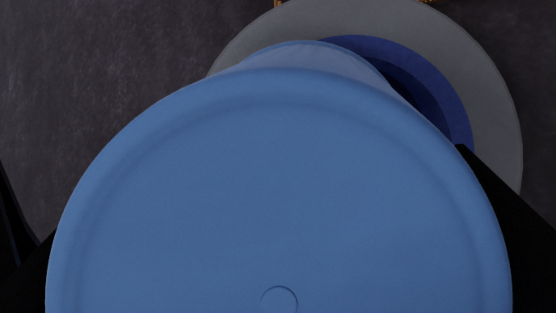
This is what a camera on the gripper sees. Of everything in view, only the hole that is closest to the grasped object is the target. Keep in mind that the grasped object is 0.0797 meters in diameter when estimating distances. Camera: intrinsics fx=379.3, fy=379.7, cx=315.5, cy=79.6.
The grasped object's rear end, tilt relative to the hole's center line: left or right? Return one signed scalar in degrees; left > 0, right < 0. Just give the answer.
-0.9
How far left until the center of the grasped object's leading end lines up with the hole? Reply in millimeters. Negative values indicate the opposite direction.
-20
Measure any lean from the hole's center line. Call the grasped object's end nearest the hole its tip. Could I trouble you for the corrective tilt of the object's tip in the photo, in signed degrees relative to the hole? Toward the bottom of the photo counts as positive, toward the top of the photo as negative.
+3.2°
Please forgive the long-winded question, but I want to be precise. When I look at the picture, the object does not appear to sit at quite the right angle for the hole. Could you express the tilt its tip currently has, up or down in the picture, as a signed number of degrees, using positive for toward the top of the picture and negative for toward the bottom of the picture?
+3.2°
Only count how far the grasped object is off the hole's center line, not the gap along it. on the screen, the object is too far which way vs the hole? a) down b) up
b
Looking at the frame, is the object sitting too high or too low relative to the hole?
Too high
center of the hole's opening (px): (353, 154)
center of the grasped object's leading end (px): (304, 143)
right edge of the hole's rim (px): (453, 154)
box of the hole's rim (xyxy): [255, 56, 452, 255]
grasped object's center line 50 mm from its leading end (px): (299, 178)
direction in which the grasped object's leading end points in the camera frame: [0.00, -0.01, 1.00]
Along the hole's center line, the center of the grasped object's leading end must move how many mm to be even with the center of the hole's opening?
Can't tell exactly from nearly end-on: probably 0 to 14 mm. A side view would settle it.
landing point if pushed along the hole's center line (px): (305, 140)
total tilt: 3.4 degrees
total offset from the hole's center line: 20 mm
